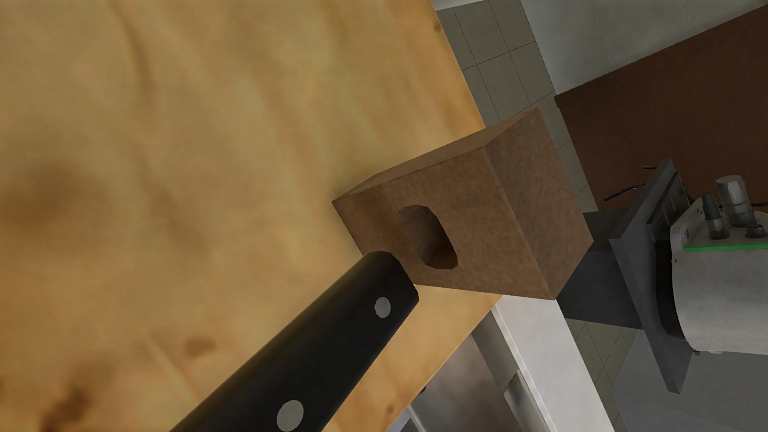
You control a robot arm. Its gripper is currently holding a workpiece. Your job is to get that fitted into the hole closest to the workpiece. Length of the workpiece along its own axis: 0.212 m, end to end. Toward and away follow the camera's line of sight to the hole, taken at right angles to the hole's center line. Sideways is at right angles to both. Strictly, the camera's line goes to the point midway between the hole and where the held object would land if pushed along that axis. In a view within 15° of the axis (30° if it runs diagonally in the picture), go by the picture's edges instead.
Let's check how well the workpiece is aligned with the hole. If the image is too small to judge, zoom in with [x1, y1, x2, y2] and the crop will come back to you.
[140, 62, 510, 432]
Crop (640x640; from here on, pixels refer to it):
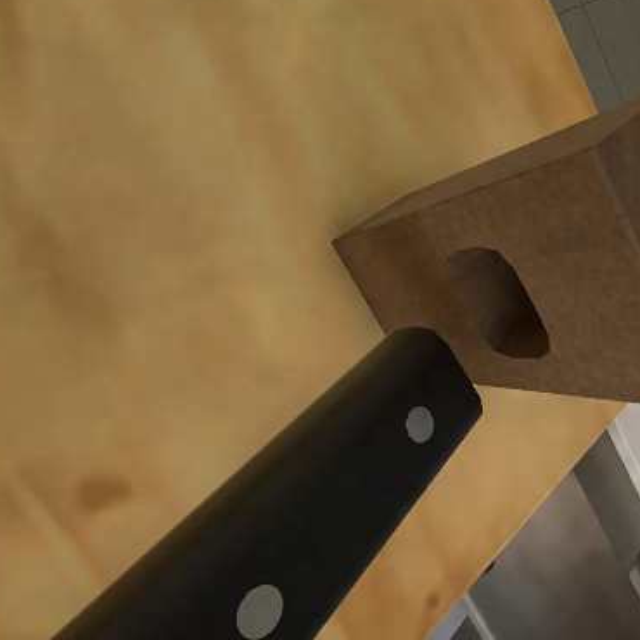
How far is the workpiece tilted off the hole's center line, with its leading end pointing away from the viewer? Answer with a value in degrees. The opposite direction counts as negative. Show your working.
If it were straight, the workpiece would be seen about 65° from end-on
It's seen about 53° from end-on
Its rear end leans 65 - 53 = 12° toward the viewer, so its leading end points away from the viewer
Answer: 12
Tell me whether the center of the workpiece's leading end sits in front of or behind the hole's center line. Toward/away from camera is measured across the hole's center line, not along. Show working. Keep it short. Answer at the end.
Leading end at (433, 373), hole at (496, 304)
Gap along the axis ≈ 14.3 mm
Pushed straight in, it lands at (473, 338)
Its miss has a component of 38.8 px away from the viewer
Scale that way ≈ 2.33 px/mm
Offset = 38.8 / 2.33 = 16.7 mm
Answer: Behind
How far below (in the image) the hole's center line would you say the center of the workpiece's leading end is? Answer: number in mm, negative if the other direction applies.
2.3
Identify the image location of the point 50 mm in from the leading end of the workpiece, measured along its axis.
(270, 554)
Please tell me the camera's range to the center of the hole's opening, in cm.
12.1 cm
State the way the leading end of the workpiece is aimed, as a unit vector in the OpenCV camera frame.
[0.55, -0.47, 0.69]
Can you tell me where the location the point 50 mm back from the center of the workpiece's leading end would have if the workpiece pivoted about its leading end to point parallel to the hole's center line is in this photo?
(245, 539)
